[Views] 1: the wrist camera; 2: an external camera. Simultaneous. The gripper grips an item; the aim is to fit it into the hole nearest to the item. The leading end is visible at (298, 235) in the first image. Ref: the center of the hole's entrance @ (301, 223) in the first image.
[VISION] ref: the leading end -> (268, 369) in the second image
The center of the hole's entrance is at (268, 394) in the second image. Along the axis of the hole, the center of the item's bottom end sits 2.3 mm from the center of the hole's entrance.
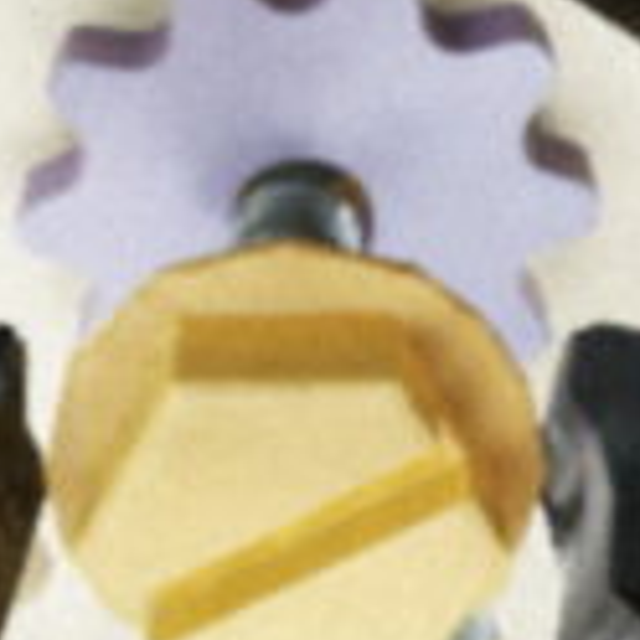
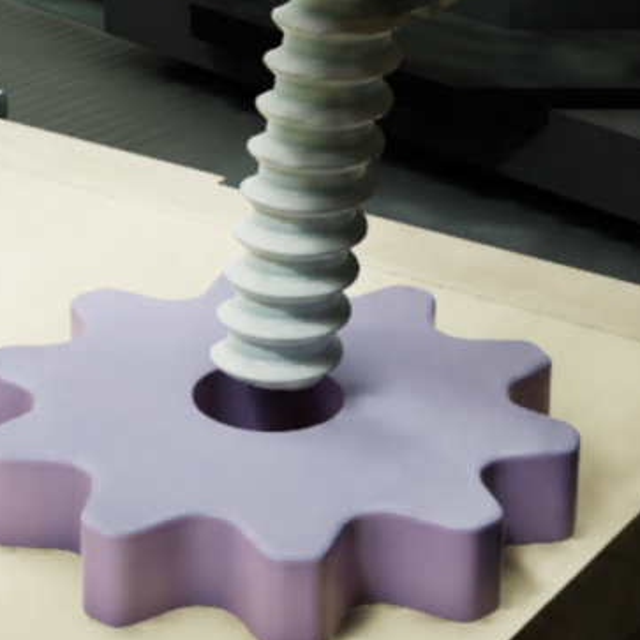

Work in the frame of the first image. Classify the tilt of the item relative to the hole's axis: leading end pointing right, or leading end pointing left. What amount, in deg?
Right, 1°
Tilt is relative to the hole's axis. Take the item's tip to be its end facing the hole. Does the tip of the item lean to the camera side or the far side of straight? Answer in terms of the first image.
It leans to the far side, by 10°.
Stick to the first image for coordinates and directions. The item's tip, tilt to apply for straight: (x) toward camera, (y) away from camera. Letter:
x
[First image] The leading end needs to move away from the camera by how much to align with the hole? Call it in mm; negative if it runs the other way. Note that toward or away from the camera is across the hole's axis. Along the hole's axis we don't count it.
0.0
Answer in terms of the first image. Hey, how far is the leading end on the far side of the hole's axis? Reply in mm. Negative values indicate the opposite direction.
0.0
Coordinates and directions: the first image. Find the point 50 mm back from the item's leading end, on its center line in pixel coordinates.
(294, 491)
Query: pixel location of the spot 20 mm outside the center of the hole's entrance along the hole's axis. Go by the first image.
(304, 341)
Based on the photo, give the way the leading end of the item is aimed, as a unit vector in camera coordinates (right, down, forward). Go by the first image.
[0.14, -0.37, 0.92]
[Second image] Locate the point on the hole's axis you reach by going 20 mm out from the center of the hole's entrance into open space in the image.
(268, 185)
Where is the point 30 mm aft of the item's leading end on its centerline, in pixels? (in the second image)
(328, 53)
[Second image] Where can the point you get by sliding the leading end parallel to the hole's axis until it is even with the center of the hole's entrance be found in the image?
(268, 393)
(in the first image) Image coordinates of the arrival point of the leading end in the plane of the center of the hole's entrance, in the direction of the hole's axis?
(298, 223)
